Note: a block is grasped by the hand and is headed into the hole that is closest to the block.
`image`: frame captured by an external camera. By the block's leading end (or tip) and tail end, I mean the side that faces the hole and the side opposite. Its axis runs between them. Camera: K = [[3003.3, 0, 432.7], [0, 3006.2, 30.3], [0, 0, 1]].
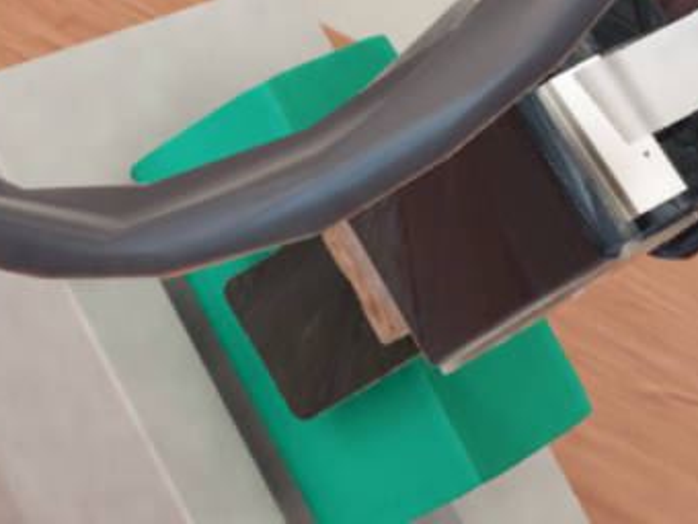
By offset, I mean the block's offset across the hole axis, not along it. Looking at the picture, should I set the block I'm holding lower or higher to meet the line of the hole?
lower
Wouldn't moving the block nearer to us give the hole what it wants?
Yes
